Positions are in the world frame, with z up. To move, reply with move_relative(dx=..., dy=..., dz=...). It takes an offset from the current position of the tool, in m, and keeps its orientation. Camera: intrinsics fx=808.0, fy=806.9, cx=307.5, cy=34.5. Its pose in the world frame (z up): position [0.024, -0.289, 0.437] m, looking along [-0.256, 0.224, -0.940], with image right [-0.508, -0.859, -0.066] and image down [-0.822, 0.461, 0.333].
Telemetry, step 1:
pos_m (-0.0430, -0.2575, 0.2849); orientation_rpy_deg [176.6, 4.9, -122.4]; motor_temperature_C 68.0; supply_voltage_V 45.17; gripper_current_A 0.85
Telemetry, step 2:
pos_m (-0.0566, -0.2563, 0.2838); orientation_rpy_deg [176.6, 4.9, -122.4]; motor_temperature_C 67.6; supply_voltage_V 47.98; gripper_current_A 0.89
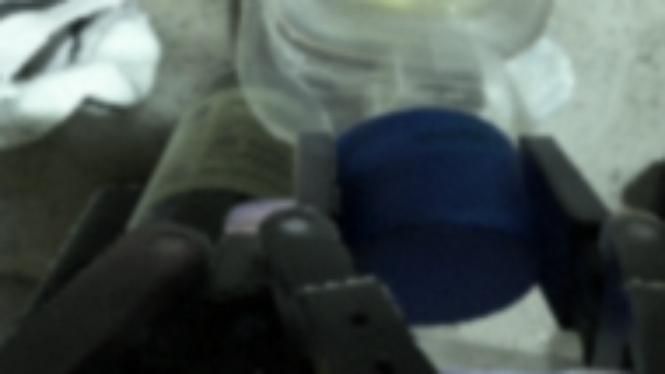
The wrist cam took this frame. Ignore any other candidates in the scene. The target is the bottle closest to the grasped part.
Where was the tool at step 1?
(-0.0430, -0.2575, 0.2849)

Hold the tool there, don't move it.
move_relative(dx=0.0000, dy=0.0000, dz=0.0000)

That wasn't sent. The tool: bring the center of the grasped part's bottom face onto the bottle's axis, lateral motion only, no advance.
move_relative(dx=-0.0038, dy=-0.0079, dz=0.0000)

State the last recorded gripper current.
0.89 A
